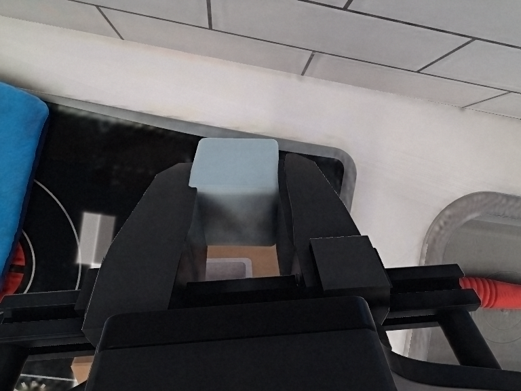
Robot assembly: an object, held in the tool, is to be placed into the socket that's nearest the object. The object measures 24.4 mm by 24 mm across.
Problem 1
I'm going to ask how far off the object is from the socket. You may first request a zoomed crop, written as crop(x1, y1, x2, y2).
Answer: crop(90, 121, 360, 391)
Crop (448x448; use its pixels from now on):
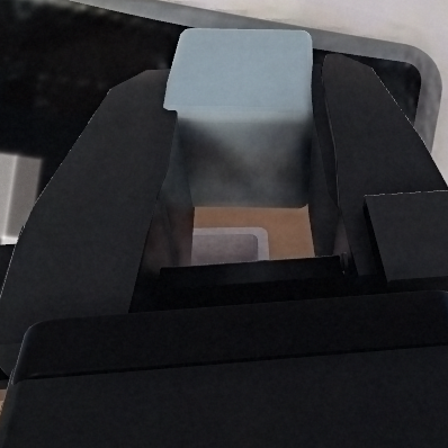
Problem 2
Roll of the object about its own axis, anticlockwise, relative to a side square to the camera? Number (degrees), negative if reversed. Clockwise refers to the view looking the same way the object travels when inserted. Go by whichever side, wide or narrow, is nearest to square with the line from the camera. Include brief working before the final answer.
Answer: Across its leading end, its midline runs from [186, 161] to [307, 164]
Square to the camera, that would run from [185, 167] to [307, 158]
So it's rolled about 7° clockwise
So: -7
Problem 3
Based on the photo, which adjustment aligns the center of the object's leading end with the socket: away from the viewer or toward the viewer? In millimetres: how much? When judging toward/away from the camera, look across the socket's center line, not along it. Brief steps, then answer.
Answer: Leading end at [247, 162], socket at [198, 277]
Gap along the axis ≈ 31.4 mm
Pushed straight in, it lands at [245, 274]
Its miss has a component of 0.2 px away from the viewer
Scale that way ≈ 3.33 px/mm
Offset = 0.2 / 3.33 = 0.1 mm
So: toward, 0.1 mm
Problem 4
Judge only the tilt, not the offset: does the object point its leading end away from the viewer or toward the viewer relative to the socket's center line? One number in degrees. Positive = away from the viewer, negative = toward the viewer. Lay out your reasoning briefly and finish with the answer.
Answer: Leading end at [247, 162]
20 mm back along its center line: [242, 85]
If it were straight, that would be at [248, 72]
The difference has a component of 10.8 px toward the viewer
At about 2.59 px/mm, that's 10.8 / 2.59 = 4.2 mm
Its back end leans asin(4.2 / 20) = 12° that way, so its leading end points away from the viewer
So: +12
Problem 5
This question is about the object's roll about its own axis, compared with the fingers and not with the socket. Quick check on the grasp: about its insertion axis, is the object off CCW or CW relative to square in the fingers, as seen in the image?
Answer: CW
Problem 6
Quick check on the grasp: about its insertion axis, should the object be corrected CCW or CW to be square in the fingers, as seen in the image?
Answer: CCW
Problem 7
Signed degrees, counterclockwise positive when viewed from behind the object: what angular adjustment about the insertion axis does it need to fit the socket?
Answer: +5
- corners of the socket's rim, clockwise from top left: [144, 236], [257, 233], [262, 326], [125, 330]
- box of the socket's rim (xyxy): [125, 233, 262, 330]
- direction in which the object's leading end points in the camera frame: [0.00, 0.72, 0.69]
